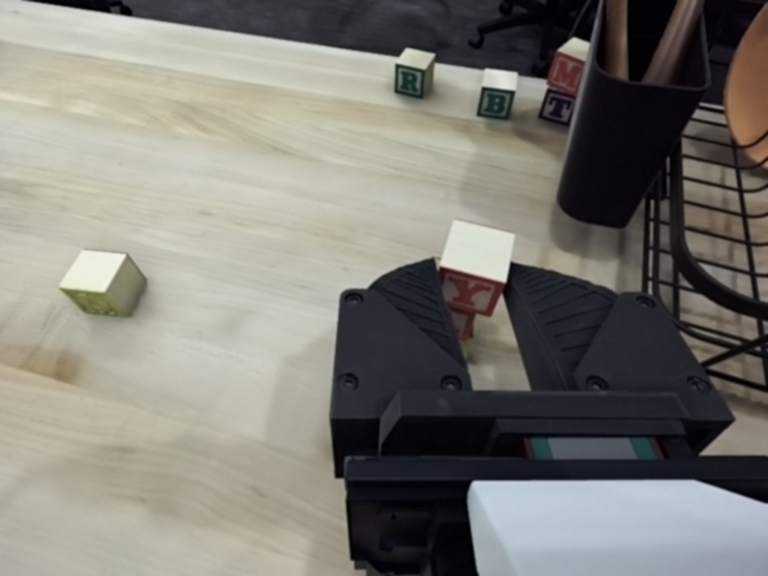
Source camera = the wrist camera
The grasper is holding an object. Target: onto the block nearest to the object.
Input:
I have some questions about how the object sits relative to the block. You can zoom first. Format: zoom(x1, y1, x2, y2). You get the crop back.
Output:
zoom(360, 210, 540, 390)
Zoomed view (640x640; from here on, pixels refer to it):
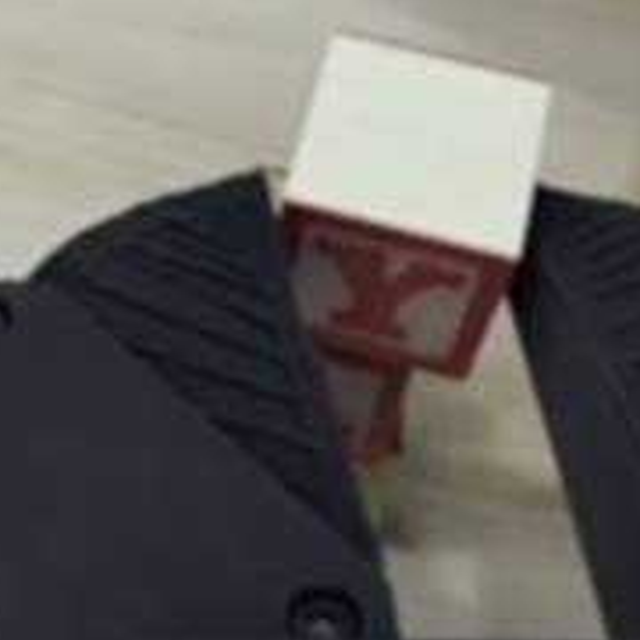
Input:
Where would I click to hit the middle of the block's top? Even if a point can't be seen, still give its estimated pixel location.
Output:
(328, 261)
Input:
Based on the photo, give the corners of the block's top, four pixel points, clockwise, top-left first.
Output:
(250, 161), (444, 202), (414, 370), (206, 323)
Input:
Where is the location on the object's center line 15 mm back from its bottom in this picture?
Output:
(400, 205)
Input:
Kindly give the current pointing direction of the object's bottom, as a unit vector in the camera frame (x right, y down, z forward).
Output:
[-0.02, 0.56, 0.83]
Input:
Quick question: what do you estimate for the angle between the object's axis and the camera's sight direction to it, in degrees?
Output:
36
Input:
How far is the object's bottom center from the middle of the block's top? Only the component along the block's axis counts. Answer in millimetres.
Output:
4.2 mm
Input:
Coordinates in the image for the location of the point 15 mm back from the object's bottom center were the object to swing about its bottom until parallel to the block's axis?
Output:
(398, 203)
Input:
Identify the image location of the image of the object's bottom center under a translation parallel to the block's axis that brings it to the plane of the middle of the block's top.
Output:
(376, 285)
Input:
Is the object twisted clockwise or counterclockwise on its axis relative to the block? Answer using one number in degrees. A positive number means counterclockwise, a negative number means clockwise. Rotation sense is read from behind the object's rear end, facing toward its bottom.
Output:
-2
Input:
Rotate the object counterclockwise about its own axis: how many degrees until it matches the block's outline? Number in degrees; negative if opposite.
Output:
2
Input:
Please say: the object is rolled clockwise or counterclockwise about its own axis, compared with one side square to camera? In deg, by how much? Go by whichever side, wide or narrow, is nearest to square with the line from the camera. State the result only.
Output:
3 degrees counterclockwise
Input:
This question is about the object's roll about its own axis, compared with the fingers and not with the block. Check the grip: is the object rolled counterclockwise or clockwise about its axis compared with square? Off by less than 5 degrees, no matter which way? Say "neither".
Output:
Clockwise
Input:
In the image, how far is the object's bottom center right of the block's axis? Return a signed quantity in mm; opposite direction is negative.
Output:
7.4
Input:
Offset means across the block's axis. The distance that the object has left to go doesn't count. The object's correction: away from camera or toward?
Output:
Away from the camera.
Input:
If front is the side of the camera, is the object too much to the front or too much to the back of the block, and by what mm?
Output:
Too much to the front, 2.0 mm.
